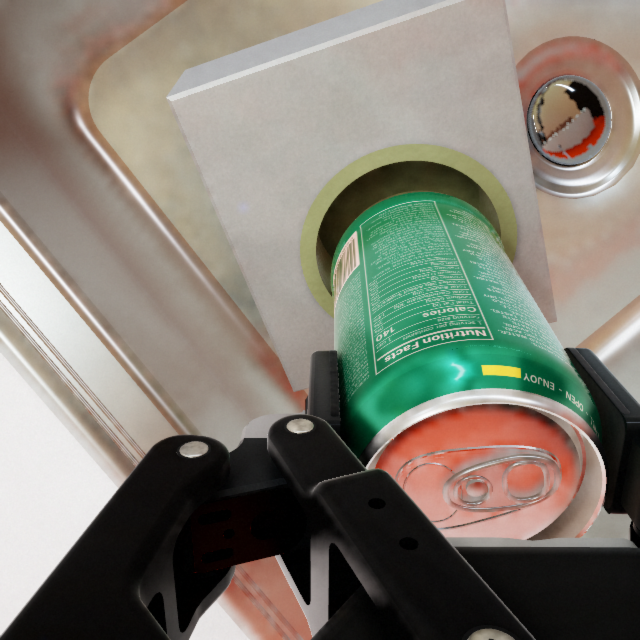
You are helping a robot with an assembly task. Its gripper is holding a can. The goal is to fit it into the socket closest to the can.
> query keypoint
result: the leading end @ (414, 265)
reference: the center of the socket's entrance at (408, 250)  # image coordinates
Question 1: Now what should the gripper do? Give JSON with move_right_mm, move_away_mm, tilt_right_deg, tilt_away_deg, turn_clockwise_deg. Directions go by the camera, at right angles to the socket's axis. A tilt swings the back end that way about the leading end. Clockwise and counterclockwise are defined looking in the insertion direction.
{"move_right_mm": -0.7, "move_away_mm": -4.1, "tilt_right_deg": 1, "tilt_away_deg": 1, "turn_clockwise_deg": 0}
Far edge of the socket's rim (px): (430, 324)
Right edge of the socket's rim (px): (499, 222)
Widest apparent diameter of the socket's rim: 187 px
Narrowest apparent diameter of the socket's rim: 164 px
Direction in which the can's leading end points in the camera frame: [0.00, -0.52, 0.85]
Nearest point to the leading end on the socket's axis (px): (409, 254)
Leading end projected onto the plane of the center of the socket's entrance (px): (413, 260)
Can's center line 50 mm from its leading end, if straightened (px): (440, 352)
